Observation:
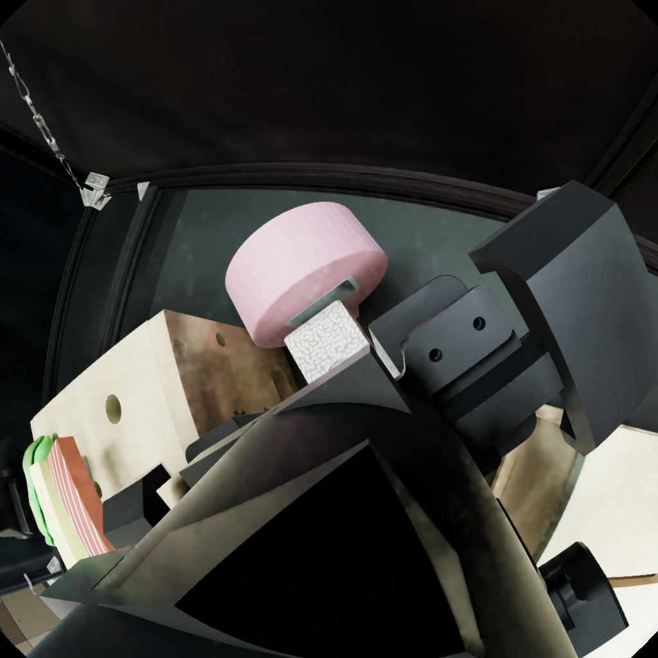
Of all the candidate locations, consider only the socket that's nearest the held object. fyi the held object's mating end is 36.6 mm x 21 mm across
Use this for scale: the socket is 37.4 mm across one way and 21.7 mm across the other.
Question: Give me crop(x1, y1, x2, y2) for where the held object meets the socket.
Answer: crop(200, 240, 370, 410)
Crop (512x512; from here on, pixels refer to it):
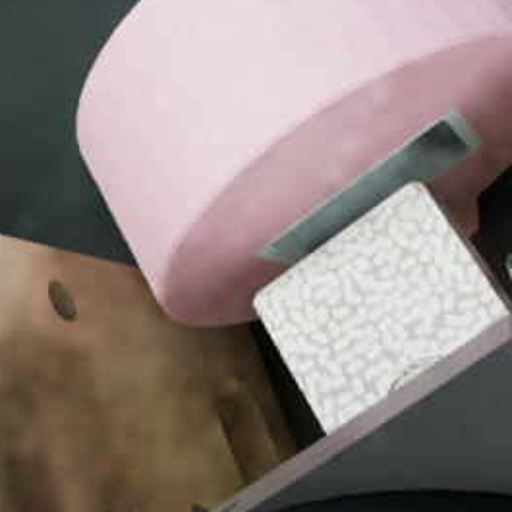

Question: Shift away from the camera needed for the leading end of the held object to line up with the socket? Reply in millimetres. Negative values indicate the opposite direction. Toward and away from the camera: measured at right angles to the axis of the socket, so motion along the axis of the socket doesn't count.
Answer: -3.6

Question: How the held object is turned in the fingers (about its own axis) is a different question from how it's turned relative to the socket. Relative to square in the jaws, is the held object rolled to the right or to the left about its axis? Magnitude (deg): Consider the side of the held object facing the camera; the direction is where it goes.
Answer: 1° right

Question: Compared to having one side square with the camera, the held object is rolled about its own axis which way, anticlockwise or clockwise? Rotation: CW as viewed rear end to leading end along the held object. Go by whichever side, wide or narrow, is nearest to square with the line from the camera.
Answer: anticlockwise

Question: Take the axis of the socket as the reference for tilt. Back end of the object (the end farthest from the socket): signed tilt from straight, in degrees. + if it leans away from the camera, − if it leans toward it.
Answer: -5°

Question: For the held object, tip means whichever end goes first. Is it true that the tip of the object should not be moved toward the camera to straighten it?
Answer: No

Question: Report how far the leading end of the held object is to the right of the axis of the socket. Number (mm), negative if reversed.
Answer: -8.7

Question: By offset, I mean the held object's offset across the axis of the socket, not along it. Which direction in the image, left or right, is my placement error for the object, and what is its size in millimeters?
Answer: Left, 8.7 mm
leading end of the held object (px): (352, 251)
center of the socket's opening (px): (374, 195)
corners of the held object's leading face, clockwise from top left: (249, 296), (417, 175), (448, 209), (296, 316)
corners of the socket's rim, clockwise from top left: (268, 246), (444, 117), (470, 150), (313, 262)
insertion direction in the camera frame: [-0.52, -0.81, 0.26]
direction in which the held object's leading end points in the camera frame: [-0.50, -0.79, 0.35]
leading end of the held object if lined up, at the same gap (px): (389, 219)
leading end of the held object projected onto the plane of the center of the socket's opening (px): (337, 227)
